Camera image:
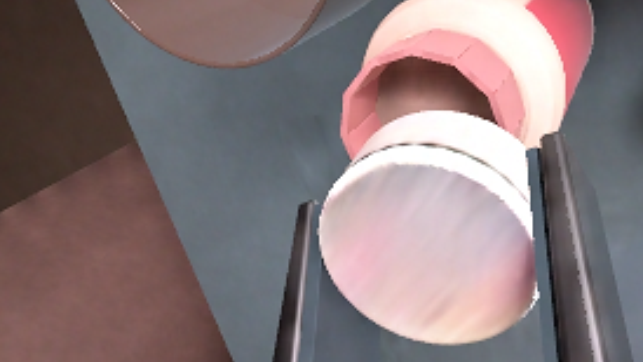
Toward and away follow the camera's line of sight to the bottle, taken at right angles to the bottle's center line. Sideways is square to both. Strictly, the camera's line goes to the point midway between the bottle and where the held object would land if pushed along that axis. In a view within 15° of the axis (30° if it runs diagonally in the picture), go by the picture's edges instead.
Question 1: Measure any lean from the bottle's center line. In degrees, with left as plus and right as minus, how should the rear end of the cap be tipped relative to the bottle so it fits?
+6°
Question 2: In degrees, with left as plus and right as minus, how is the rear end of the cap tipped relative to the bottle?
-6°
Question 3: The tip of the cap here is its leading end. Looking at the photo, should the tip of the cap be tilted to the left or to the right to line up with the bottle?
To the right.
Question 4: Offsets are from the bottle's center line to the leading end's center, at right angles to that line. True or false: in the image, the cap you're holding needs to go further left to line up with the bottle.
True
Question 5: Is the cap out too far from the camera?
Yes
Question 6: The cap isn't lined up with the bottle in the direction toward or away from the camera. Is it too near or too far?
Too far
